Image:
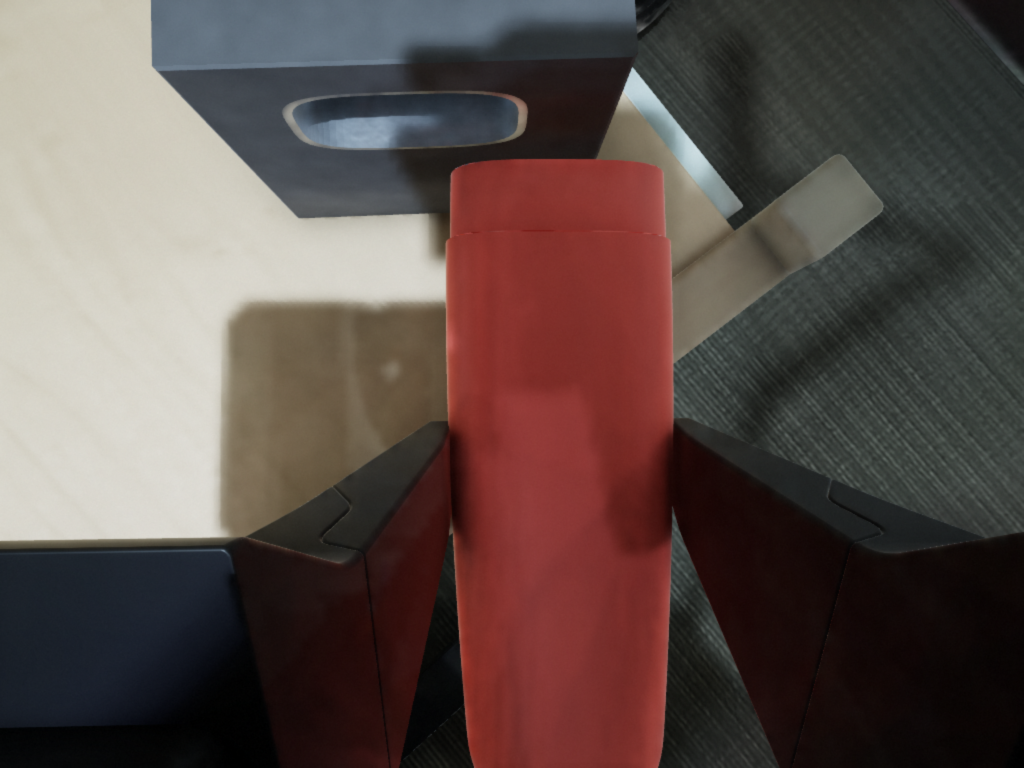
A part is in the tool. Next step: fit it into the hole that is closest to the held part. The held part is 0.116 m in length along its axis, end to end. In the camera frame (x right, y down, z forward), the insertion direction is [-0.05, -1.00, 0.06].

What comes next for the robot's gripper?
Tilt the part's rear end 3° right, pivoting on its leading end. Shift the part 28.1 mm left and 1.0 mm farther from the camera. Then slide it straight in.
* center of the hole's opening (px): (409, 122)
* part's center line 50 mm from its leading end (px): (558, 437)
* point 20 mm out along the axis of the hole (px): (413, 222)
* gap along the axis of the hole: 13.1 mm
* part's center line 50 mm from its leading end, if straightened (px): (570, 436)
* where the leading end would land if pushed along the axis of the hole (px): (552, 115)
